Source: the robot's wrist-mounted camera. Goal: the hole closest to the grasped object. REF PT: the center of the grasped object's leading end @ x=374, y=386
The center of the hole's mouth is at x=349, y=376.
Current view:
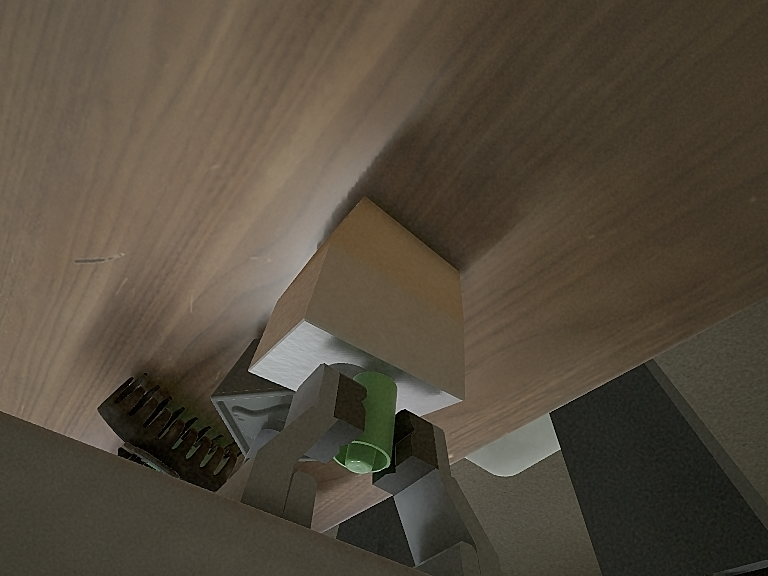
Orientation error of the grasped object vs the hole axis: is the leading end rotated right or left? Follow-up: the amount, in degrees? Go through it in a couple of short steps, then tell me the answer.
Leading end at x=374, y=386
20 mm back along its center line: x=363, y=443
If it were straight, that would be at x=364, y=448
The difference has a component of 2.4 px left
At about 3.43 px/mm, that's 2.4 / 3.43 = 0.7 mm
Its rear end leans asin(0.7 / 20) = 2° that way, so its leading end points right
=> 2° right
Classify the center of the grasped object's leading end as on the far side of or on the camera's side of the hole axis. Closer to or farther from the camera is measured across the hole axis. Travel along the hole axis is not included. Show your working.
Leading end at x=374, y=386, hole at x=349, y=376
Gap along the axis ≈ 5.3 mm
Pushed straight in, it lands at x=376, y=372
Its miss has a component of 9.2 px towards the camera
Scale that way ≈ 1.36 px/mm
Offset = 9.2 / 1.36 = 6.8 mm
=> Camera's side
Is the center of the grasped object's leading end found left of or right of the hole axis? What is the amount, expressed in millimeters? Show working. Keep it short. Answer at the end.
Leading end at x=374, y=386, hole at x=349, y=376
Gap along the axis ≈ 5.3 mm
Pushed straight in, it lands at x=376, y=372
Its miss has a component of 26.5 px right
Scale that way ≈ 2.88 px/mm
Offset = 26.5 / 2.88 = 9.2 mm
=> 9.2 mm right
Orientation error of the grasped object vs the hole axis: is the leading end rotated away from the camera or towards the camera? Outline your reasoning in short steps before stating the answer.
Leading end at x=374, y=386
20 mm back along its center line: x=363, y=443
If it were straight, that would be at x=364, y=448
The difference has a component of 4.0 px towards the camera
At about 1.12 px/mm, that's 4.0 / 1.12 = 3.6 mm
Its rear end leans asin(3.6 / 20) = 10° that way, so its leading end points away from the camera
=> Away
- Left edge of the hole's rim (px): x=323, y=371
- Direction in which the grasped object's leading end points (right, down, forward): [0.14, -0.61, 0.78]
